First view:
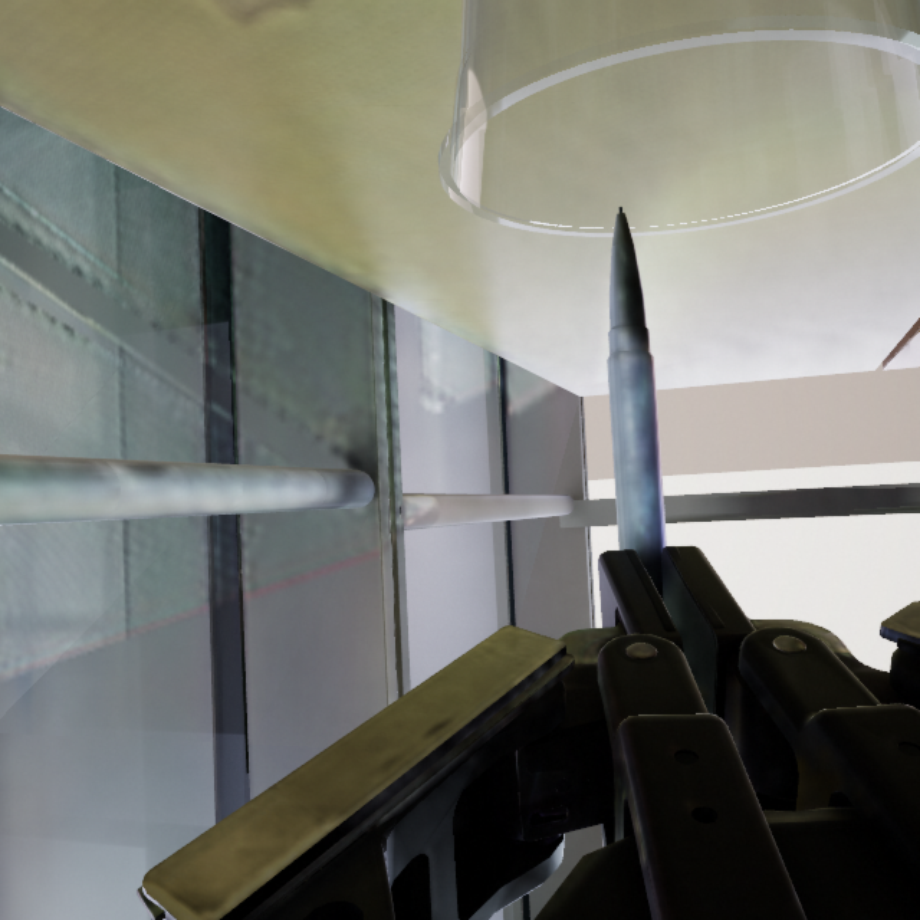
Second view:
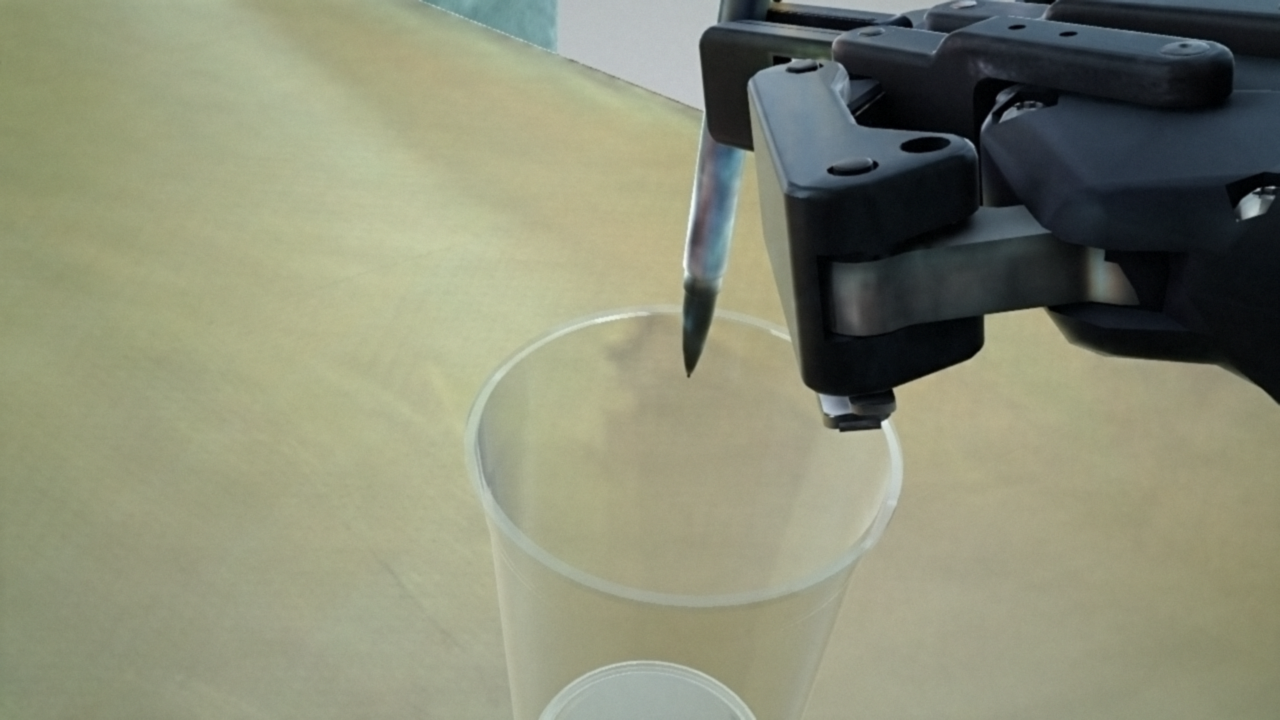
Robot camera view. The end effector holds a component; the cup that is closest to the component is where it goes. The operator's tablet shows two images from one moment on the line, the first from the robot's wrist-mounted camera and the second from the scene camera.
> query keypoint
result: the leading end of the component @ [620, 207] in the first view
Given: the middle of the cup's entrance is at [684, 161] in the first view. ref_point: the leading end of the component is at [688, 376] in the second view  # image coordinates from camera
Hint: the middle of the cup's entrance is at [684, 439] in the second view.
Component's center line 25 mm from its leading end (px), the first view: [628, 331]
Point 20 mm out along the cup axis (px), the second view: [692, 366]
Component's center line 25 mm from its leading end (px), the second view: [702, 286]
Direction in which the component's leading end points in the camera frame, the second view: [-0.09, 0.74, 0.67]
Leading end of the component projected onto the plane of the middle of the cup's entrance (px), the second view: [687, 391]
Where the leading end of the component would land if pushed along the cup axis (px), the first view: [619, 186]

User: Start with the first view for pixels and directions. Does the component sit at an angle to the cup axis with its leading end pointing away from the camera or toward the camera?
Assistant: Away

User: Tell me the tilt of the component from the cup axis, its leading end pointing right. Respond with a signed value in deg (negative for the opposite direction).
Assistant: 0

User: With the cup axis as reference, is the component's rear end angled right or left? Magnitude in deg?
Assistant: 0 degrees

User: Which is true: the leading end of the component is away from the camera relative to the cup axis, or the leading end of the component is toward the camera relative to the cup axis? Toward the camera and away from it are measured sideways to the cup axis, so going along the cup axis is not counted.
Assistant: Away

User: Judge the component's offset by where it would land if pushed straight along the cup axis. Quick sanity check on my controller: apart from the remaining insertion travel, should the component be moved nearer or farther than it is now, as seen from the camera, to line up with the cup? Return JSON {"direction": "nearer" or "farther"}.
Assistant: {"direction": "nearer"}
